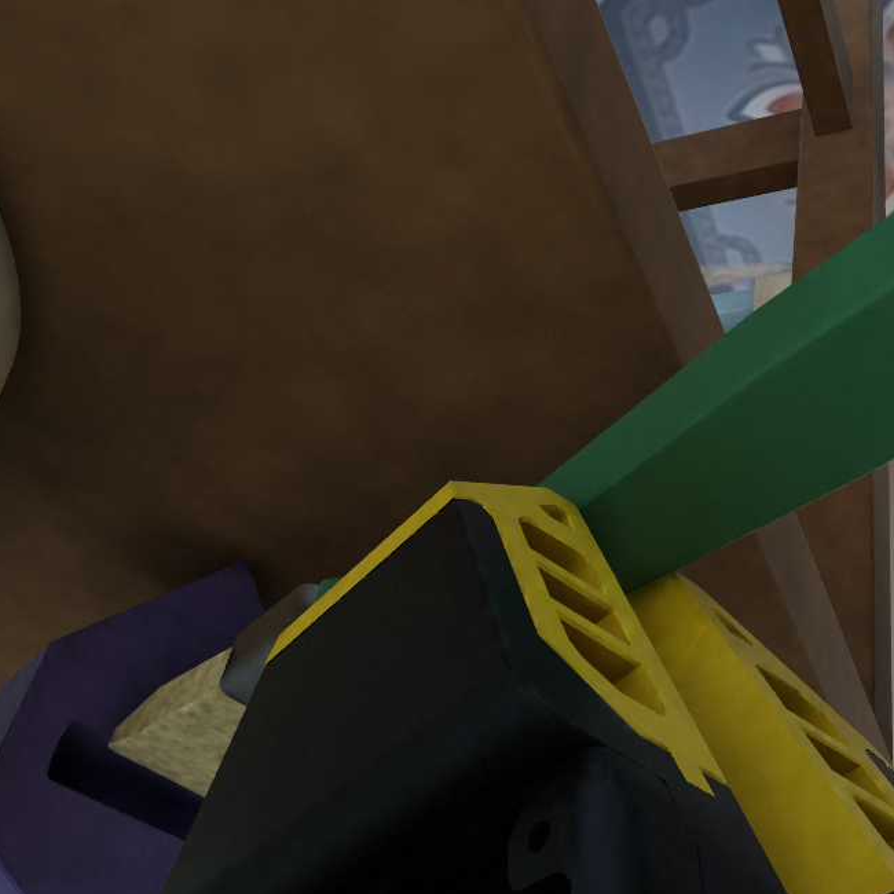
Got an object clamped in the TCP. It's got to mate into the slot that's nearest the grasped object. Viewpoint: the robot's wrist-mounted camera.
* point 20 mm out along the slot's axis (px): (197, 771)
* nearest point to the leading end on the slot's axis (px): (163, 789)
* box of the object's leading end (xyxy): [104, 725, 294, 840]
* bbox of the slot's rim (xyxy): [42, 716, 261, 867]
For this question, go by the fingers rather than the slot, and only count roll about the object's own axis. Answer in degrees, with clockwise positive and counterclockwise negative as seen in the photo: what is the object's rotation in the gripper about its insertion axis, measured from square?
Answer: +2°
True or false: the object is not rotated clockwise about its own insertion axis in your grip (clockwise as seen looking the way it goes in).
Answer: False
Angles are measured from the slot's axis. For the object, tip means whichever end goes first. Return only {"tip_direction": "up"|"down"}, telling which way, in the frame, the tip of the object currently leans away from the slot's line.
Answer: {"tip_direction": "down"}
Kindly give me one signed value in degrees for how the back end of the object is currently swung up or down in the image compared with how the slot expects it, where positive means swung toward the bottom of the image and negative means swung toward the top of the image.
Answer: -3°
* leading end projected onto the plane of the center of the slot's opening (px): (196, 787)
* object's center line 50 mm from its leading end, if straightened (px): (320, 723)
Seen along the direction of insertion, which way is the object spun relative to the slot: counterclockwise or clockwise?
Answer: It's spun clockwise.
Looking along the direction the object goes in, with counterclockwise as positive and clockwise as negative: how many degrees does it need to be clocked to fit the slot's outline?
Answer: 2°
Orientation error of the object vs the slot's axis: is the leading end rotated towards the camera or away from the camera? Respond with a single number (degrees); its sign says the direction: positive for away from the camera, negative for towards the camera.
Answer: -3
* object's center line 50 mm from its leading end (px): (324, 705)
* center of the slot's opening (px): (157, 793)
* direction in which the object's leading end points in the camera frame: [-0.57, 0.48, 0.67]
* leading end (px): (202, 784)
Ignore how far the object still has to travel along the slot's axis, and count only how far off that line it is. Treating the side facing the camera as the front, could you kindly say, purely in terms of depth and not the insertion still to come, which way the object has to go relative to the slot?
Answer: Toward the front
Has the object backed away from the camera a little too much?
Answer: Yes
